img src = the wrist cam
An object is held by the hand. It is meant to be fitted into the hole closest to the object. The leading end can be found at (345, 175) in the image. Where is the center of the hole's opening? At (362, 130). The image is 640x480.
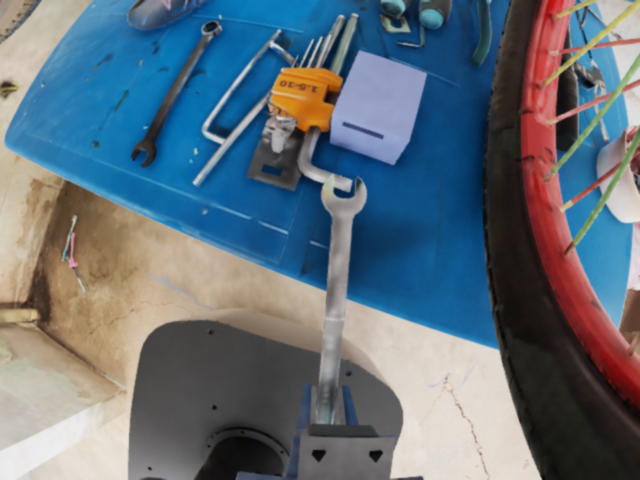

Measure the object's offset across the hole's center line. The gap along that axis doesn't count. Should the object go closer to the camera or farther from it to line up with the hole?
Farther
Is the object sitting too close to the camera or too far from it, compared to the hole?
Too close
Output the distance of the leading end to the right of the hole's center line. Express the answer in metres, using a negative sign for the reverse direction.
-0.001
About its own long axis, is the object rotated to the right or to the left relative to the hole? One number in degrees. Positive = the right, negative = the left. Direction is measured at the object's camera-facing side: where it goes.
+2
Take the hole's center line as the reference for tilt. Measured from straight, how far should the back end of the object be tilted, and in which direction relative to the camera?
3°, toward the camera
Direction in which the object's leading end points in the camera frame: [0.08, -0.99, 0.08]
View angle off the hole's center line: 61°
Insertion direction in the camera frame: [0.34, -0.93, 0.13]
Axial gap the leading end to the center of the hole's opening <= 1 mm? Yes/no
No
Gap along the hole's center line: 0.036 m
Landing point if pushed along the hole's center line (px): (362, 128)
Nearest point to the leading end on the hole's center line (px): (345, 177)
